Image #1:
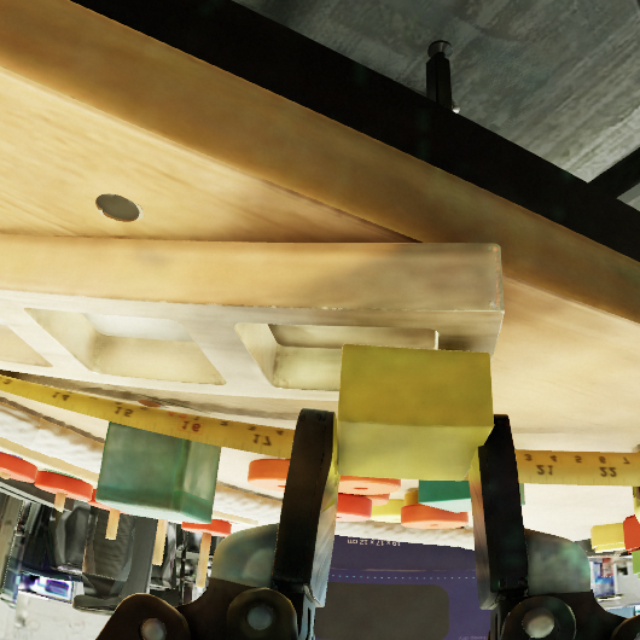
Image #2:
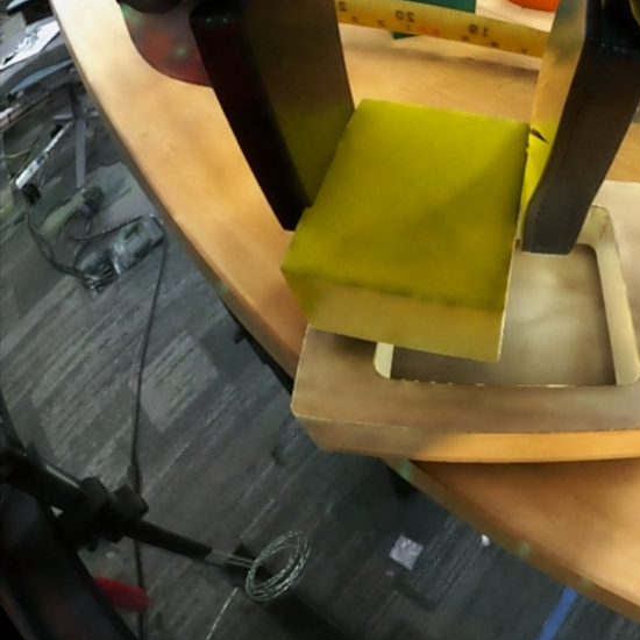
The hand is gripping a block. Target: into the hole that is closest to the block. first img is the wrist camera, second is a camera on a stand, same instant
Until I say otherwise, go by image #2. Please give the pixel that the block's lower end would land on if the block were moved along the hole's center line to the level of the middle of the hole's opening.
[425, 271]
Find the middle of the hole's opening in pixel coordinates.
[508, 279]
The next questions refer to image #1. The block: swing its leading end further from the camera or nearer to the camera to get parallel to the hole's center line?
Nearer
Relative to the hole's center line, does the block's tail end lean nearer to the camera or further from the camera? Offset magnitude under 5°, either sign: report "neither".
Nearer
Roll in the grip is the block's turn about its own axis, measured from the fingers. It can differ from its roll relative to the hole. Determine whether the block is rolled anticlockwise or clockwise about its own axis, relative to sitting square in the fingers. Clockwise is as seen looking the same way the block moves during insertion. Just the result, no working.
Clockwise
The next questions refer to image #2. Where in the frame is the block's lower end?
[423, 253]
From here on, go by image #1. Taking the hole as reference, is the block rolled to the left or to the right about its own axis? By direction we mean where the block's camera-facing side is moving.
Right
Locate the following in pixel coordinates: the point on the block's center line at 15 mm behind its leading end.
[407, 451]
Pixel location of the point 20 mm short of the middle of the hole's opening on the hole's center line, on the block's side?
[338, 453]
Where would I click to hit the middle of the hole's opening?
[343, 362]
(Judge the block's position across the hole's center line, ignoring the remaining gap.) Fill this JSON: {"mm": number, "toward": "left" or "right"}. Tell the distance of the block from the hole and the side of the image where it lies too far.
{"mm": 13.8, "toward": "right"}
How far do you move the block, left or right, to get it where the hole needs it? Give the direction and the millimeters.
13.8 mm left
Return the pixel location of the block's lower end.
[408, 384]
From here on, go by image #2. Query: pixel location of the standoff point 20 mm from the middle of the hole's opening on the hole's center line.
[520, 189]
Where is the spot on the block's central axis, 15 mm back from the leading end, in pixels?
[416, 190]
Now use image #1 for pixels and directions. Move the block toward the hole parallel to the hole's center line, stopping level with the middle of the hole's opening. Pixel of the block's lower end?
[409, 364]
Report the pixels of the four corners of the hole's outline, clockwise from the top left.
[231, 320], [438, 325], [435, 392], [272, 388]
